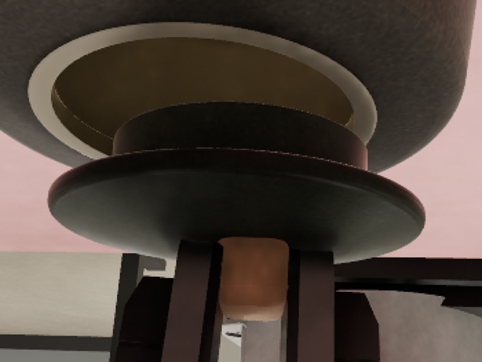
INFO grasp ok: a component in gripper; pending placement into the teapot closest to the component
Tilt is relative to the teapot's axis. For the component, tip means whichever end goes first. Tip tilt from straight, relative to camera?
4.8° toward the camera.

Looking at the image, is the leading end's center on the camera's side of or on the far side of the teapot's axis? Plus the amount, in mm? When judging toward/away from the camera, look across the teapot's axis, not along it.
Far side, 0.1 mm

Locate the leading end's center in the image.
(240, 151)

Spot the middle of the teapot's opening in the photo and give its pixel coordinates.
(204, 121)

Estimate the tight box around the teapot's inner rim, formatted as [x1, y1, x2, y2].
[50, 38, 353, 179]

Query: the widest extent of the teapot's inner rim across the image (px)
304 px

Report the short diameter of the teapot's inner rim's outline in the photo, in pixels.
138 px

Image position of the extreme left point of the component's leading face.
(114, 142)

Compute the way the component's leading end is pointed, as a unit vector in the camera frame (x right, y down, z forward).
[0.05, -0.95, 0.30]

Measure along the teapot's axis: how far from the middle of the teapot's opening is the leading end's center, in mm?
5.0 mm

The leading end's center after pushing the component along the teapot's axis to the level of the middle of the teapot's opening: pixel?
(242, 124)
